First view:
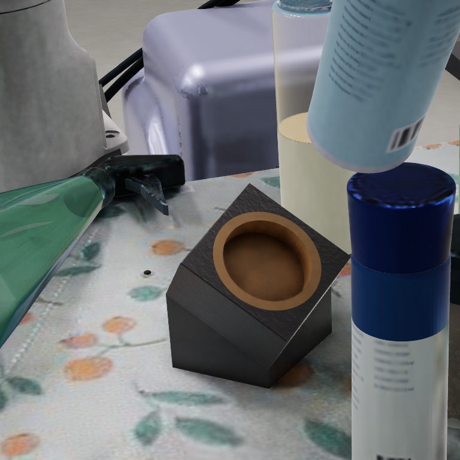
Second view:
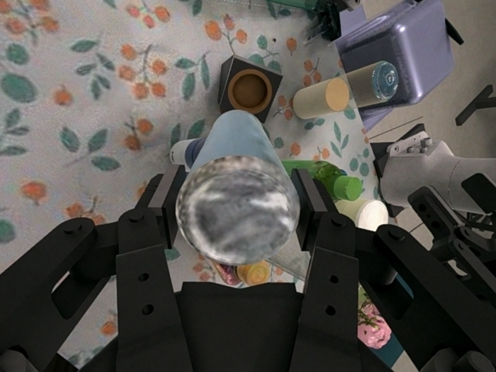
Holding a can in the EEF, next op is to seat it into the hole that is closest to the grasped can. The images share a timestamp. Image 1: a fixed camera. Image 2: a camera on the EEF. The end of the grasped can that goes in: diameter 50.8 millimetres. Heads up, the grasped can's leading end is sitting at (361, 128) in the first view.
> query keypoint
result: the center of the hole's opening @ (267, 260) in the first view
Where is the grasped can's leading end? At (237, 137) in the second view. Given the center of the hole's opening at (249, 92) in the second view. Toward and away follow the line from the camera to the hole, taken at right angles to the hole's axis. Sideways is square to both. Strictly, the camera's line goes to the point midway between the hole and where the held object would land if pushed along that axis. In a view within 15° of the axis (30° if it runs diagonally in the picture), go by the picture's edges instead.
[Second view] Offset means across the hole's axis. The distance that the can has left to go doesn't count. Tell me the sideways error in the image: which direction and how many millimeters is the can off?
Left, 19 mm

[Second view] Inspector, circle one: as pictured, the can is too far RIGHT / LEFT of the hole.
Left

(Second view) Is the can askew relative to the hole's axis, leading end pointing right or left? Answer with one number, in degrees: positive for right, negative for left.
0

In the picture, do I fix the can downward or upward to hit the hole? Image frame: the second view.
Fix it upward in the picture.

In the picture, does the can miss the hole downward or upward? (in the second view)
It misses downward in the picture.

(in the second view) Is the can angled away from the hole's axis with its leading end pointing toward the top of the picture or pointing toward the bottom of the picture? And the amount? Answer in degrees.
9° down

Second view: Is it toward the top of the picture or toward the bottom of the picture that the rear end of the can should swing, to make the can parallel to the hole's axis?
down
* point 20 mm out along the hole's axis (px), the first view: (277, 242)
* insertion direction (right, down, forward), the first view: [-0.26, 0.51, 0.82]
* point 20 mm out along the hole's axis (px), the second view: (250, 96)
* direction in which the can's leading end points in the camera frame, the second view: [-0.04, -0.41, 0.91]
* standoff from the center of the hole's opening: 15.5 cm
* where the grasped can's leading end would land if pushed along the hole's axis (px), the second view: (237, 94)
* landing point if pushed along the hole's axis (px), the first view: (264, 288)

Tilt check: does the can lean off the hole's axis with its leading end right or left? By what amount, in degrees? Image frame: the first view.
9° right

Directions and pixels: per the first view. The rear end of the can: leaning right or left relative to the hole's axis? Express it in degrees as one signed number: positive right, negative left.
-9
